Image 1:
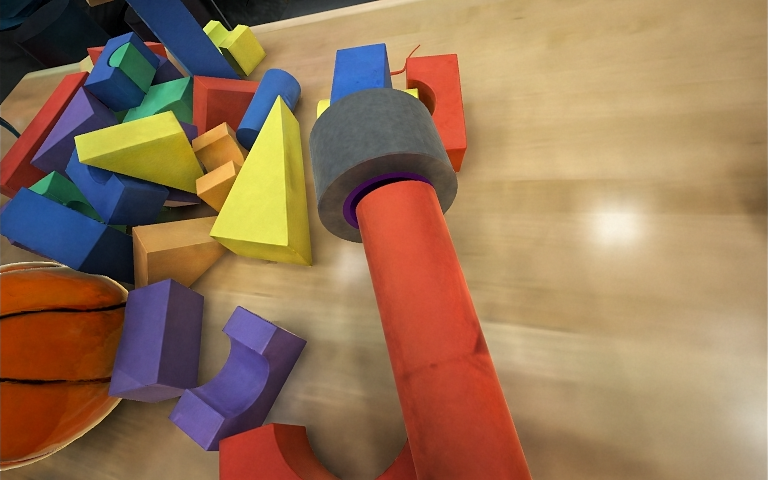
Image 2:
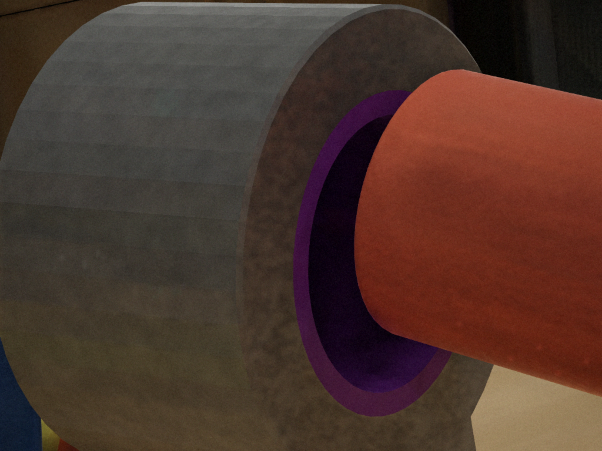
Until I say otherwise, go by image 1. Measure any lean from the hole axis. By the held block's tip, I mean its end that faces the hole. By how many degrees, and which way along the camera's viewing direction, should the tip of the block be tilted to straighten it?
9° away from the camera
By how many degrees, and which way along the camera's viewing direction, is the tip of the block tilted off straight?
9° toward the camera
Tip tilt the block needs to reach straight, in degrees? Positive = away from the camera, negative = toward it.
+9°
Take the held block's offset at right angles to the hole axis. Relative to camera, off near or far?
Near
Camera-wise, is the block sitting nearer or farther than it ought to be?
nearer
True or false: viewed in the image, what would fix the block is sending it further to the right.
False
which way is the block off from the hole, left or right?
right
